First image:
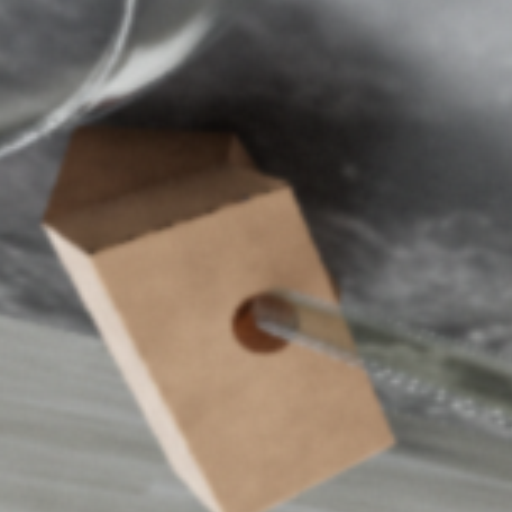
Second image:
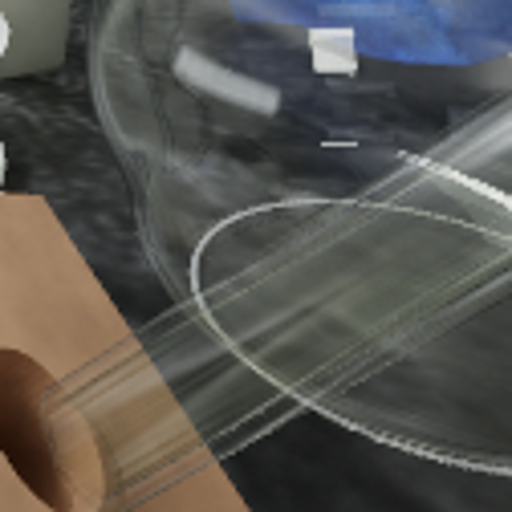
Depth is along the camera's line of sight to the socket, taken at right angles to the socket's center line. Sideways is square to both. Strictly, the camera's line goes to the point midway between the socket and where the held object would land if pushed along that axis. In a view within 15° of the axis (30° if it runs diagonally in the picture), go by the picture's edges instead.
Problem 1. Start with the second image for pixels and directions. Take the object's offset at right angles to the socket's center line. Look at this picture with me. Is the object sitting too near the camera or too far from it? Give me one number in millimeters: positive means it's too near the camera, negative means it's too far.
-2.0 mm

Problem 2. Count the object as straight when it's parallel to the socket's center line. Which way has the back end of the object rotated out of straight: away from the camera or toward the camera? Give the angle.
Away from the camera, 3°

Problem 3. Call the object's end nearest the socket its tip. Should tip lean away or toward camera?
away

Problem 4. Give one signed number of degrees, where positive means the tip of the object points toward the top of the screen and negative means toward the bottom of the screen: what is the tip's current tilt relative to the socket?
3

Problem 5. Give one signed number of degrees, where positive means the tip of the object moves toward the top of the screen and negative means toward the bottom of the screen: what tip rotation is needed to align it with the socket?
-3

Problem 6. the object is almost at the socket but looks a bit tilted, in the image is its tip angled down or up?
its tip is angled up.

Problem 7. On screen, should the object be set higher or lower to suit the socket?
higher

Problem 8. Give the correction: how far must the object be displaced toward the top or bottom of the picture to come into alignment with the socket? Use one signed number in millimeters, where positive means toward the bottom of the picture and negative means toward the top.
-3.0 mm

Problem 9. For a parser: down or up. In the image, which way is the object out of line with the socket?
down
